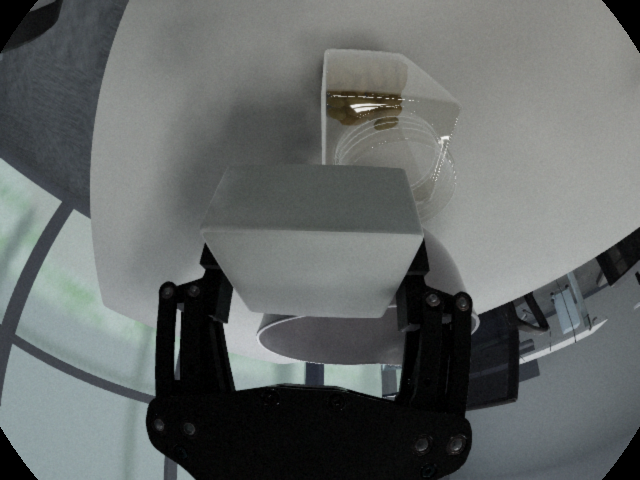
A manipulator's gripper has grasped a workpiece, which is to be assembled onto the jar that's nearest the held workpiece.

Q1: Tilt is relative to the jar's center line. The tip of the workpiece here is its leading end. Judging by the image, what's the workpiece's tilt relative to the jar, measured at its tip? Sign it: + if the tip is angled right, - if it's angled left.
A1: 1.6°

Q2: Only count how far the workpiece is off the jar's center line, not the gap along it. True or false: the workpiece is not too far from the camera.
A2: False

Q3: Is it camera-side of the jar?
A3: No.

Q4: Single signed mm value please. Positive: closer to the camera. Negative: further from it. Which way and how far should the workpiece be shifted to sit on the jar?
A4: 8.2

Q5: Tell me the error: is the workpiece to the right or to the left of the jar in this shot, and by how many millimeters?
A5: To the left, 31.7 millimeters

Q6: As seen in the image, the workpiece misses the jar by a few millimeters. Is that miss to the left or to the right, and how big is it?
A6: To the left, 31.7 mm
